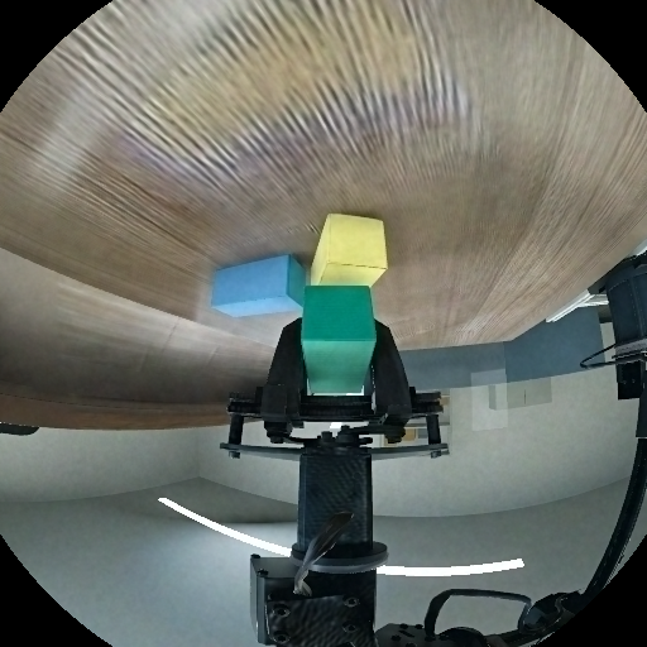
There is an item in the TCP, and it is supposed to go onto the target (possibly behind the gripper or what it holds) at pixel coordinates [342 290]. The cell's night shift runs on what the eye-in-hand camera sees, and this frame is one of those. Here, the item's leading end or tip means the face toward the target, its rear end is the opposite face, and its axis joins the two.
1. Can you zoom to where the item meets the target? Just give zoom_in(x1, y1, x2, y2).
zoom_in(260, 210, 430, 380)
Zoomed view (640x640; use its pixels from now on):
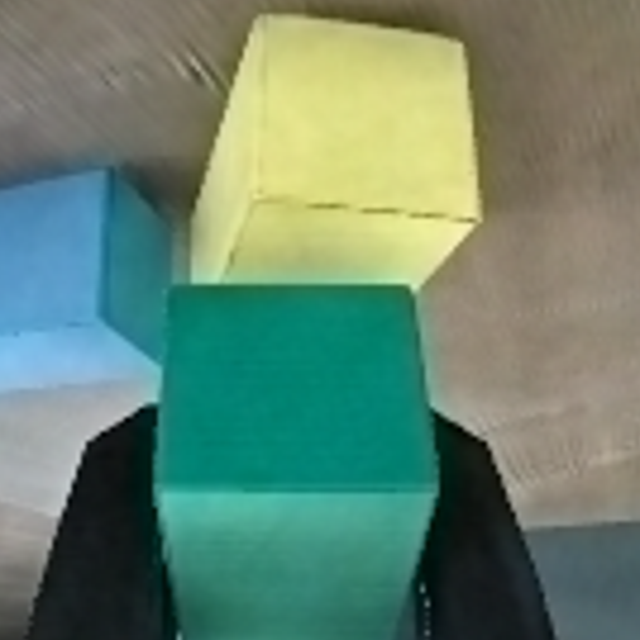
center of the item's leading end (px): [287, 425]
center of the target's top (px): [311, 302]
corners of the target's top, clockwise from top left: [250, 197], [487, 220], [349, 371], [185, 361]
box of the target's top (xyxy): [185, 197, 487, 371]
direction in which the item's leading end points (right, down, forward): [0.02, -0.82, 0.57]
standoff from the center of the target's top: 17.9 mm
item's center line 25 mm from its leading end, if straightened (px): [288, 602]
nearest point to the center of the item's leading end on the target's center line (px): [313, 421]
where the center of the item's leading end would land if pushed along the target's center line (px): [285, 307]
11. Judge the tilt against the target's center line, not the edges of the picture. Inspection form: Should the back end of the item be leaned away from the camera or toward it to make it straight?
The back end should be leaned 20° away from the camera.
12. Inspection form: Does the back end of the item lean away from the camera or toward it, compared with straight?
The back end leans 20° toward the camera.
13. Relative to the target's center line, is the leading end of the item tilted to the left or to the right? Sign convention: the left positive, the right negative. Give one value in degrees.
0
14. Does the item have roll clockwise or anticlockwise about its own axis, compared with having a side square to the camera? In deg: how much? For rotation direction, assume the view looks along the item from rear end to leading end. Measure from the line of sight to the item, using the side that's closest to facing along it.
clockwise, 1°
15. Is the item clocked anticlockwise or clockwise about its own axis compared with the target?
anticlockwise
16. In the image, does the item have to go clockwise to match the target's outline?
Yes.
